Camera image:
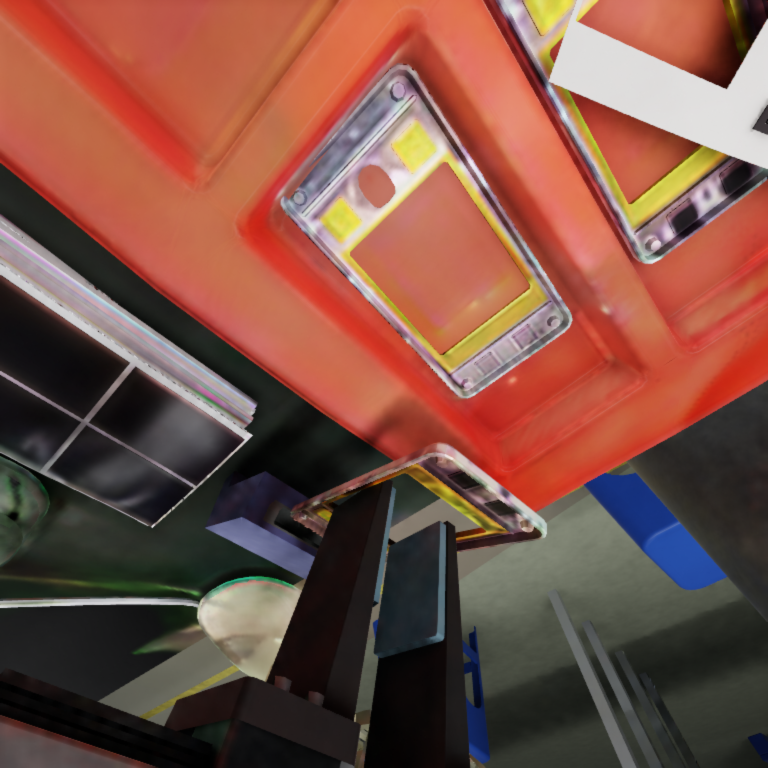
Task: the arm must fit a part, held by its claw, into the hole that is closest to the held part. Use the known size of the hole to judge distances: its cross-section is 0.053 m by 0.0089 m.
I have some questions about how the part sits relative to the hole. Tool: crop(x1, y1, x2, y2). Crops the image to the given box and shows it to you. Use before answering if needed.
crop(140, 310, 580, 750)
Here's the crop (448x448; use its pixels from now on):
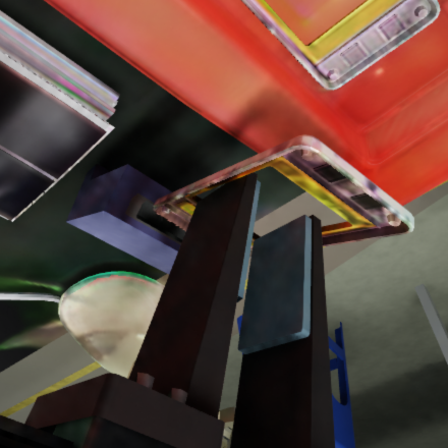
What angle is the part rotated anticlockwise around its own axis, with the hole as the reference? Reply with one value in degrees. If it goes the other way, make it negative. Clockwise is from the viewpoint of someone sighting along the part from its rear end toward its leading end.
-3
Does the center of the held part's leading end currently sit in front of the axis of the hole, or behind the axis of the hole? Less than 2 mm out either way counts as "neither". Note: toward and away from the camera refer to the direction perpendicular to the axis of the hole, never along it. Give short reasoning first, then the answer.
Leading end at [195, 230], hole at [183, 233]
Gap along the axis ≈ 17.1 mm
Pushed straight in, it lands at [174, 234]
Its miss has a component of 9.5 px toward the viewer
Scale that way ≈ 1.76 px/mm
Offset = 9.5 / 1.76 = 5.4 mm
Answer: in front
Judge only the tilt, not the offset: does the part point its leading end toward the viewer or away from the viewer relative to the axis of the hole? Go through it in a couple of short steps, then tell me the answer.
Leading end at [195, 230]
50 mm back along its center line: [265, 211]
If it were straight, that would be at [275, 218]
The difference has a component of 8.3 px toward the viewer
At about 1.89 px/mm, that's 8.3 / 1.89 = 4.4 mm
Its rear end leans asin(4.4 / 50) = 5° that way, so its leading end points away from the viewer
Answer: away
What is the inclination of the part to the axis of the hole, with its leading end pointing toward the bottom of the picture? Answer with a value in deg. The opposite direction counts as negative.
3
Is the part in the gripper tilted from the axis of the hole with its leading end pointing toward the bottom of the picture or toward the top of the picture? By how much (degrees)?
down, 3 degrees
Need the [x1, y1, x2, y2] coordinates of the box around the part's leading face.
[152, 202, 234, 258]
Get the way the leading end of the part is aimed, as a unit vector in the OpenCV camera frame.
[-0.60, 0.42, 0.68]
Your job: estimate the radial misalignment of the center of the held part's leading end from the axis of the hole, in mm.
5.4 mm
